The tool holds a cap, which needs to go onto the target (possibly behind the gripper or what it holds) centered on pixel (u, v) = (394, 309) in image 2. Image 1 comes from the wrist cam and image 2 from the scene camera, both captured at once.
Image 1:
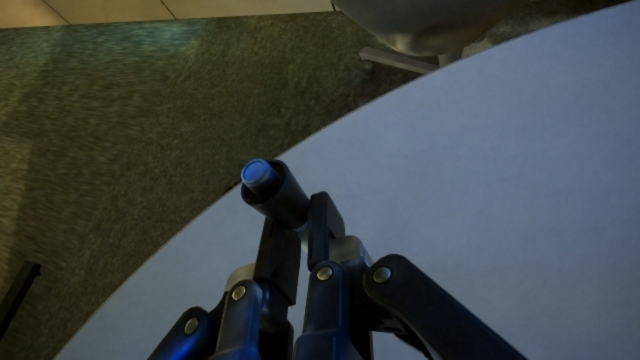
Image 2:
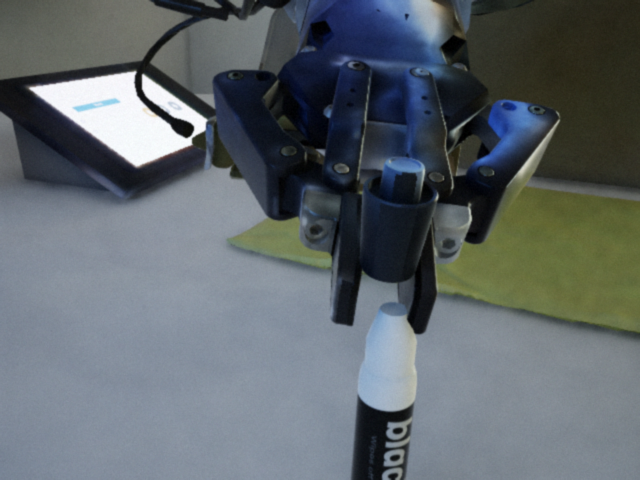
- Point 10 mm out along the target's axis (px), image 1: (290, 214)
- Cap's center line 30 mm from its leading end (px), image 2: (404, 165)
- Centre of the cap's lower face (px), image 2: (387, 267)
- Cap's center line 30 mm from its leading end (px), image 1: (254, 171)
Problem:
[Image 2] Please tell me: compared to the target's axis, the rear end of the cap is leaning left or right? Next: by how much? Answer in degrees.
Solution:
Right, 4°
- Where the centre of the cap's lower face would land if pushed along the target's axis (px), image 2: (383, 307)
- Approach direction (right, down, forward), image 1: [0.32, 0.42, 0.85]
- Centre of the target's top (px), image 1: (299, 222)
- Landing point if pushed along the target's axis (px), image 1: (306, 222)
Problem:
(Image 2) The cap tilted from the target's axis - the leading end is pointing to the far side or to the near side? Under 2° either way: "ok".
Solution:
Far side
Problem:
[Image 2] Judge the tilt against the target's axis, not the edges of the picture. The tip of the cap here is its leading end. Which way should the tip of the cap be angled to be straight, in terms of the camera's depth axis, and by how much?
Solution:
Toward the camera, 8°
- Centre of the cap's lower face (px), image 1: (294, 212)
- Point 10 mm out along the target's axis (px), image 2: (397, 277)
